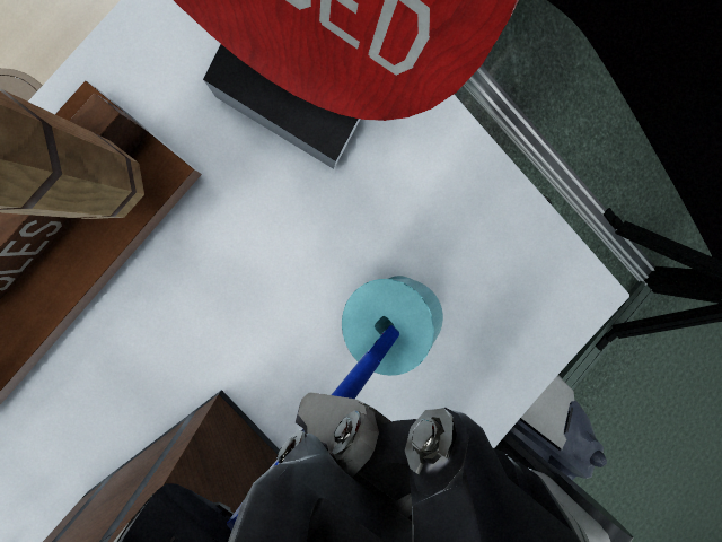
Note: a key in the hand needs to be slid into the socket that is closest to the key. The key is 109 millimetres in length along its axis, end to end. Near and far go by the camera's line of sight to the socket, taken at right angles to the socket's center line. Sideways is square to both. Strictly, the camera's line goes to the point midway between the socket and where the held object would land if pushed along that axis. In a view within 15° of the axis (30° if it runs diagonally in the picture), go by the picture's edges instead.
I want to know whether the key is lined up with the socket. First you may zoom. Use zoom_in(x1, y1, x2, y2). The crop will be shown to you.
zoom_in(340, 290, 460, 410)
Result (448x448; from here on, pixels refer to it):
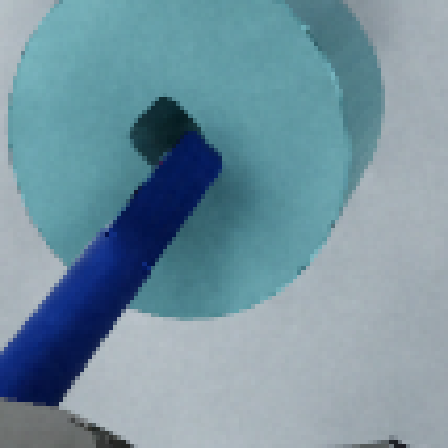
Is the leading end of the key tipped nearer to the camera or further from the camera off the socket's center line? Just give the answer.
Nearer
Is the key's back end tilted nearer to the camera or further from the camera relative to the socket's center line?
Further
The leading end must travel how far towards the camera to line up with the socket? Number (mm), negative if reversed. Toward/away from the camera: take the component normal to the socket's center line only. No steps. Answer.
-4.4
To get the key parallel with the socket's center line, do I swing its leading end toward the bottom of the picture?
Yes
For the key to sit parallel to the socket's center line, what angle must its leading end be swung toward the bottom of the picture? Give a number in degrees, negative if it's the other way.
13
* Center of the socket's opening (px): x=166, y=137
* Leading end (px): x=199, y=153
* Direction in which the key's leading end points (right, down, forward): [0.49, -0.33, 0.81]
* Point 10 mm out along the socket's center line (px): x=147, y=147
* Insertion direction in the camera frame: [0.38, 0.03, 0.93]
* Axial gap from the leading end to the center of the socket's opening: 2.4 mm
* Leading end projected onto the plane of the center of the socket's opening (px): x=203, y=150
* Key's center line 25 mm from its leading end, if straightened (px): x=152, y=184
